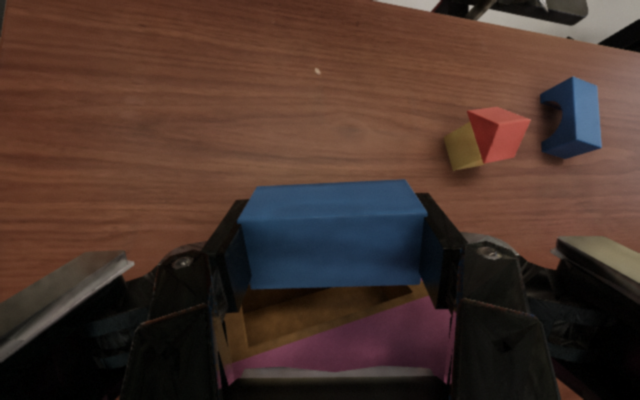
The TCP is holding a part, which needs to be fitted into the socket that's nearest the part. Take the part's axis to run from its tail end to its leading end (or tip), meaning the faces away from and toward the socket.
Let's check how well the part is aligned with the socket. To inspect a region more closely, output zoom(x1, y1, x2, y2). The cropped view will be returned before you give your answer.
zoom(200, 90, 510, 400)
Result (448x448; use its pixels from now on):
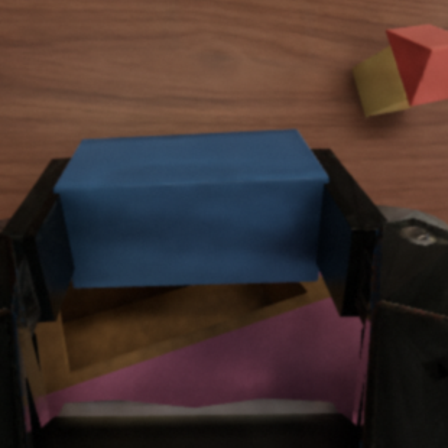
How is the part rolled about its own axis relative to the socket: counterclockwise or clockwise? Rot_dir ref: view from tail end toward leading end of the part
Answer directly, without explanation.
Clockwise
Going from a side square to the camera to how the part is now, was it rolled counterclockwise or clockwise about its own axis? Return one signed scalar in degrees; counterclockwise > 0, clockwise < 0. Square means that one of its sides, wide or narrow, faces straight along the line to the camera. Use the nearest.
-1
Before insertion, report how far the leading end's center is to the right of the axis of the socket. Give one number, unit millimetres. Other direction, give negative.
5.4
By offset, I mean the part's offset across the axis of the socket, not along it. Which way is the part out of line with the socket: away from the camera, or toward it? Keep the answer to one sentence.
It is out of line away from the camera.
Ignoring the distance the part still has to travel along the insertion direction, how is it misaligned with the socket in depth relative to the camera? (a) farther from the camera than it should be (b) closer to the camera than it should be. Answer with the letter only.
a
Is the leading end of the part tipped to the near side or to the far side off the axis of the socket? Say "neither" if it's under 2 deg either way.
neither
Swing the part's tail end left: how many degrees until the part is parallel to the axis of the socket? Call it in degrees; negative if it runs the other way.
0
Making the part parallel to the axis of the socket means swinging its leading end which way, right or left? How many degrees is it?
0 deg
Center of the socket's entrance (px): x=175, y=286
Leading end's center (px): x=193, y=249
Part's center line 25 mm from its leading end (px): x=189, y=167
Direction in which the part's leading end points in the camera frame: [0.06, 0.90, 0.42]
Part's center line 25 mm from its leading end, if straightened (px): x=189, y=167
